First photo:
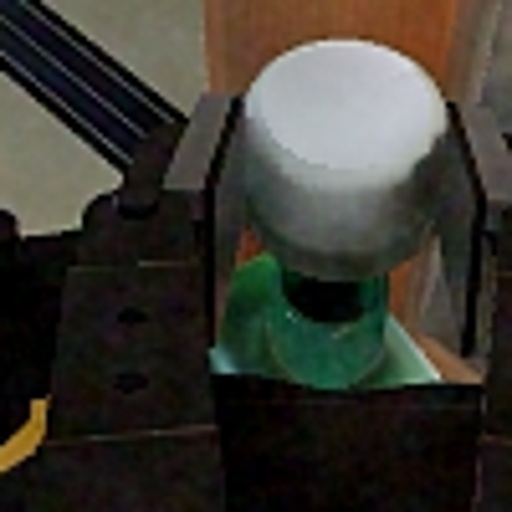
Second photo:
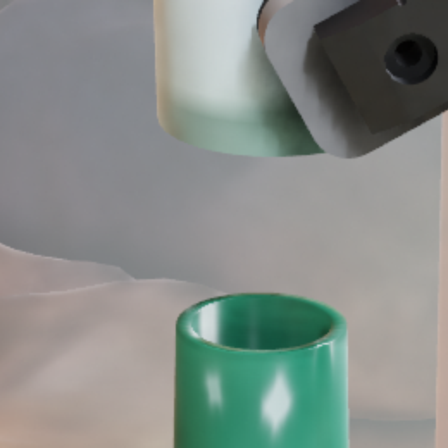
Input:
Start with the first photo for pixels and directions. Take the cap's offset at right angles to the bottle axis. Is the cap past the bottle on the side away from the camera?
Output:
No

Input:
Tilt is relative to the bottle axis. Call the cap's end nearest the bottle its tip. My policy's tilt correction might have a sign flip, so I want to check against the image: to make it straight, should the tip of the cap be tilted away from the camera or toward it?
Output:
The tip should be tilted away from the camera.

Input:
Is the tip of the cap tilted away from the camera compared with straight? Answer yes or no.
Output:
no

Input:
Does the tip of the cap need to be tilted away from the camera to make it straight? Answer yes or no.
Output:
yes
